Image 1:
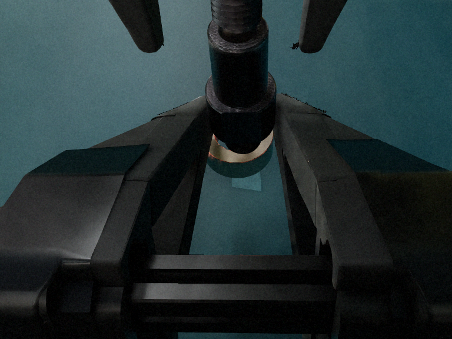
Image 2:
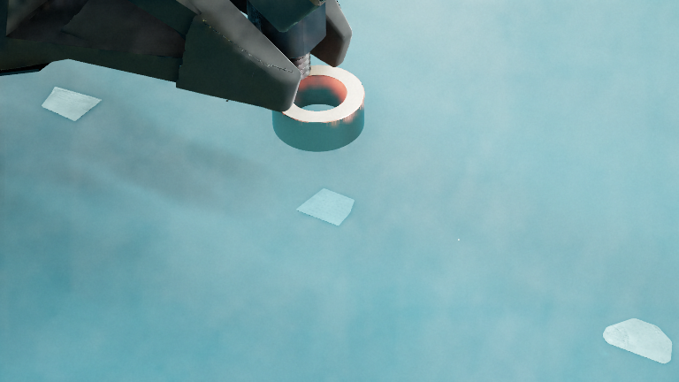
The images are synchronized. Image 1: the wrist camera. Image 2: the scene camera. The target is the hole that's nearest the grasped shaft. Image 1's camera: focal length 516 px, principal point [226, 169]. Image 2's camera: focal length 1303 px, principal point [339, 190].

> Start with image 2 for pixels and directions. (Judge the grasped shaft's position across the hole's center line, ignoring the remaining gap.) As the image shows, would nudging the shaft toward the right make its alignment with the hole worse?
No
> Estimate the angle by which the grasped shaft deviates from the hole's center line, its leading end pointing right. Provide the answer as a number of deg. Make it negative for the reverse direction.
-0.4
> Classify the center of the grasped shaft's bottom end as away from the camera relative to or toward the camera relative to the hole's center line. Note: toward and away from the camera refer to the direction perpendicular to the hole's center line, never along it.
away
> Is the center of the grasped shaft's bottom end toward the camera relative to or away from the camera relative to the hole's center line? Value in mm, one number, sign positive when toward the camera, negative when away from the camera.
-2.4
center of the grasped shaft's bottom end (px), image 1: [242, 140]
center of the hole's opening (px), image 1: [236, 131]
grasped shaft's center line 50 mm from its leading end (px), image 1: [236, 24]
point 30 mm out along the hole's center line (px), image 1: [233, 72]
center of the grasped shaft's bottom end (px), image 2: [290, 72]
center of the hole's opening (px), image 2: [317, 92]
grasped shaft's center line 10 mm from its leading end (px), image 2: [288, 41]
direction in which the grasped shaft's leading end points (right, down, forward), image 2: [0.00, 0.74, 0.67]
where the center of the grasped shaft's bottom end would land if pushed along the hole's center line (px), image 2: [290, 88]
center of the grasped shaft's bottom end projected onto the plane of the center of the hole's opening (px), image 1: [242, 149]
